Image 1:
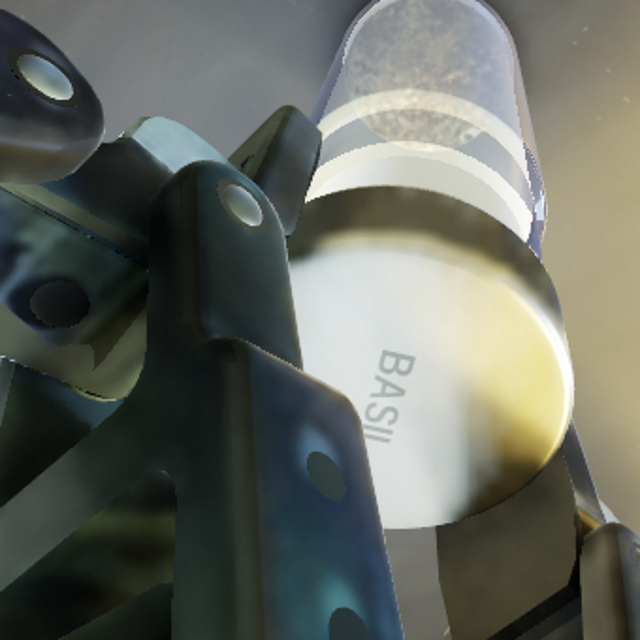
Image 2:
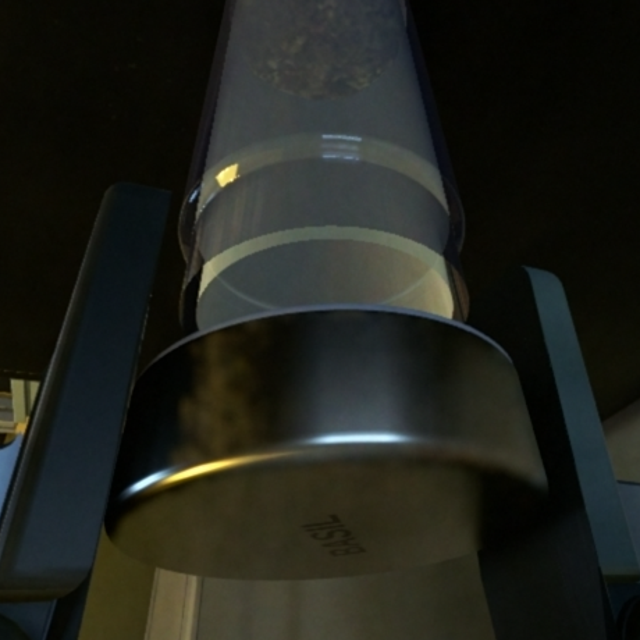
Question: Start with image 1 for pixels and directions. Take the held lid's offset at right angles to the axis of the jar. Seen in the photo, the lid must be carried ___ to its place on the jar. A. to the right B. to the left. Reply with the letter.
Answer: A

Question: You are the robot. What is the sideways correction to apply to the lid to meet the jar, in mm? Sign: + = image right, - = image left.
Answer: +0.8 mm

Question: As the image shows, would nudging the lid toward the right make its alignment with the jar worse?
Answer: No

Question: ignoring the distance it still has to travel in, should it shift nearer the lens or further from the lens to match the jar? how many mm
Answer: nearer the lens, 2.1 mm
